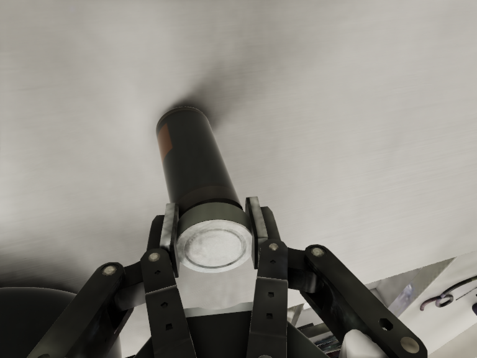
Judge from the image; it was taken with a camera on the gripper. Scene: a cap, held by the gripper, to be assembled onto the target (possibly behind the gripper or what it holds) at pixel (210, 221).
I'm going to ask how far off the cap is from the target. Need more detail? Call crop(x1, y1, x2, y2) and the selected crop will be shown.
crop(130, 140, 280, 290)
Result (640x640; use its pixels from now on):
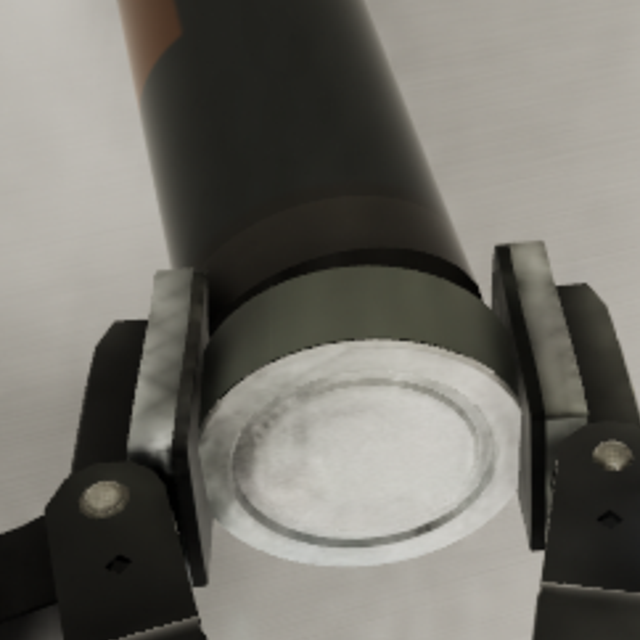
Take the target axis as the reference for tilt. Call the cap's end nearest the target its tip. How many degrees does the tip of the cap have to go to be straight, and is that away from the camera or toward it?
9.1°, toward the camera
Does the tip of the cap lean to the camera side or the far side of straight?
It leans to the far side, by 9.1°.
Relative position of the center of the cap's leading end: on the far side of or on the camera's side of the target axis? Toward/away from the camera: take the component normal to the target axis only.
Camera's side
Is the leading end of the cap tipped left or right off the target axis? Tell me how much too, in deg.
Right, 9.0 degrees
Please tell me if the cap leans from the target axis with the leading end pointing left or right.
Right
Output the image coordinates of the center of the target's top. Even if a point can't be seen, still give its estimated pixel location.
(342, 349)
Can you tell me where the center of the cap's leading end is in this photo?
(358, 383)
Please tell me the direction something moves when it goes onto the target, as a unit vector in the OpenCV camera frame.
[-0.29, -0.70, 0.66]
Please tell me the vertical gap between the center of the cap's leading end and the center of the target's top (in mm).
10.3 mm
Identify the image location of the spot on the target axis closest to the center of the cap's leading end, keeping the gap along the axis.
(361, 411)
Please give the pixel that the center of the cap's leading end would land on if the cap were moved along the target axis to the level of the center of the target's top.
(339, 320)
